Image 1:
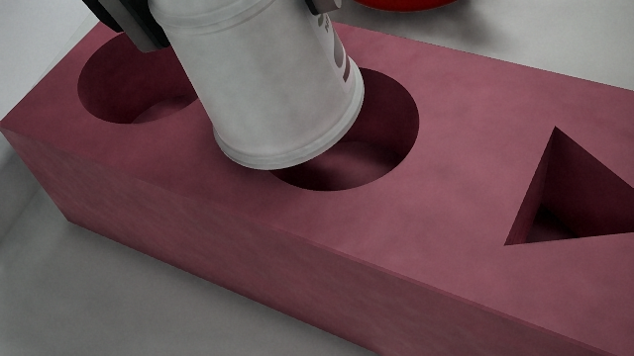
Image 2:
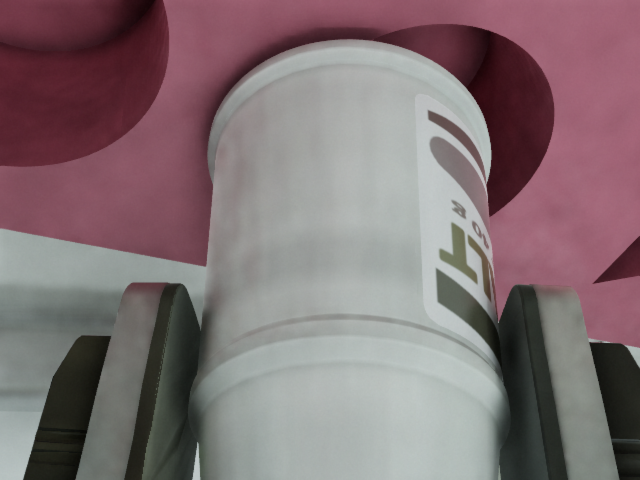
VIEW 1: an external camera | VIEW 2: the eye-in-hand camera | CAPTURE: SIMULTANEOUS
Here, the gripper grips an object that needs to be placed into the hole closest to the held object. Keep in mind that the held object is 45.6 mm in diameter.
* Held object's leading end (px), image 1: (288, 107)
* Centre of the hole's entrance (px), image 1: (335, 124)
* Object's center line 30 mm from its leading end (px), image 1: (247, 30)
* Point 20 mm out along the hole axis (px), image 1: (325, 73)
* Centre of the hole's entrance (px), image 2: (417, 151)
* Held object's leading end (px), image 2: (348, 161)
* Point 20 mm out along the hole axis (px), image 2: (447, 231)
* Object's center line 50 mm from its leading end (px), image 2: (342, 439)
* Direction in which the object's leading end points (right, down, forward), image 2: [0.04, -0.72, 0.69]
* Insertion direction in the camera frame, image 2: [-0.13, -0.71, 0.70]
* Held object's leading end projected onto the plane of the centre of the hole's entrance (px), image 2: (343, 143)
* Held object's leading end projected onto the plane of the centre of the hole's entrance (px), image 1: (291, 118)
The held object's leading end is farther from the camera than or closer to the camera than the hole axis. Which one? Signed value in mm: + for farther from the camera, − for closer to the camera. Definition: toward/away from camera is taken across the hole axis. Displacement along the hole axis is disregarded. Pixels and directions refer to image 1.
6
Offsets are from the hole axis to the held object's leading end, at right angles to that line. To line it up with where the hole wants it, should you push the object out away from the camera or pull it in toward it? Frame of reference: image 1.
Pull in
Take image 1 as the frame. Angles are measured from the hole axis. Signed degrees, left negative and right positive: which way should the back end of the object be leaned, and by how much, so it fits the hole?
+10°
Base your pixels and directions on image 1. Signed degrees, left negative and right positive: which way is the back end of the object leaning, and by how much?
-10°
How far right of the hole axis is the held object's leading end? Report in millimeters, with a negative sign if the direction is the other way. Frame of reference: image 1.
-12
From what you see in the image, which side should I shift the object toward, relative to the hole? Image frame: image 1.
The right
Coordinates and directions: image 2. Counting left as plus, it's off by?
12 mm
